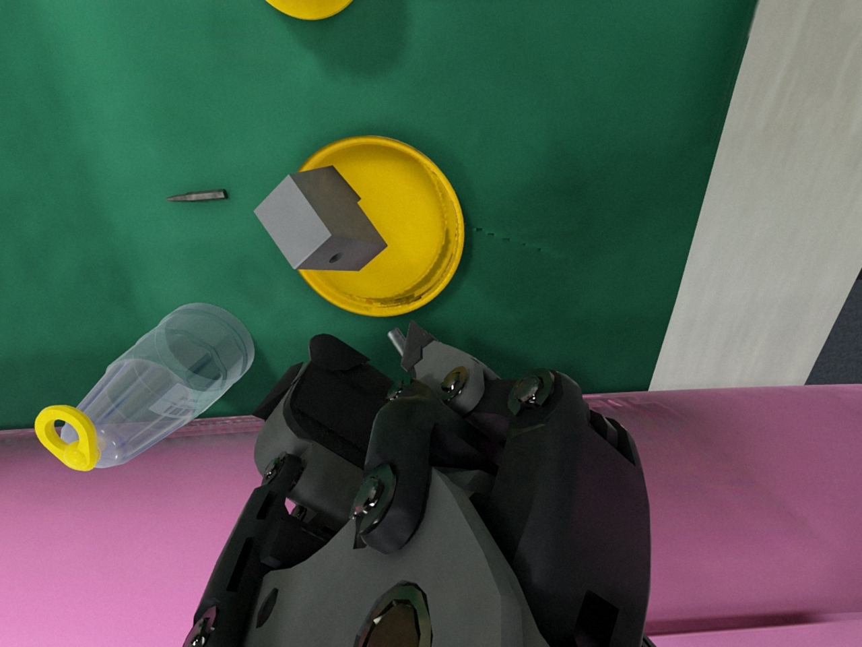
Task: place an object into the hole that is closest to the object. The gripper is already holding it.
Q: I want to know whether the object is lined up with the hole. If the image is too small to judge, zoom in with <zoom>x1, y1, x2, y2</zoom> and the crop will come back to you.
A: <zoom>270, 200, 440, 370</zoom>
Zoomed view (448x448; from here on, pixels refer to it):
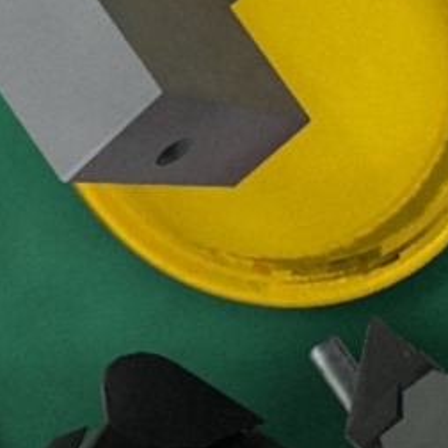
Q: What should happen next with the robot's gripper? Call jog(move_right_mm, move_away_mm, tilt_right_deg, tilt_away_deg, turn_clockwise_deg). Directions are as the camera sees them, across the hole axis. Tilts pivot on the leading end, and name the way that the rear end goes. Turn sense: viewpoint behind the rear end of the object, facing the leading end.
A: jog(-1.1, -1.2, 0, -1, 0)
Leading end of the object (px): (321,344)
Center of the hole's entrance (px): (175,151)
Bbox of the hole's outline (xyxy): [155, 136, 195, 166]
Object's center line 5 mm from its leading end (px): (343,374)
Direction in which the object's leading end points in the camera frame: [-0.58, -0.81, 0.06]
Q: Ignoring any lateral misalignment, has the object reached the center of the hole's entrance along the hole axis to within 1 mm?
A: No
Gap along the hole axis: 33.0 mm
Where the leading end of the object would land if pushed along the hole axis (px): (184,149)
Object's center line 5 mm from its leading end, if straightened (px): (343,374)
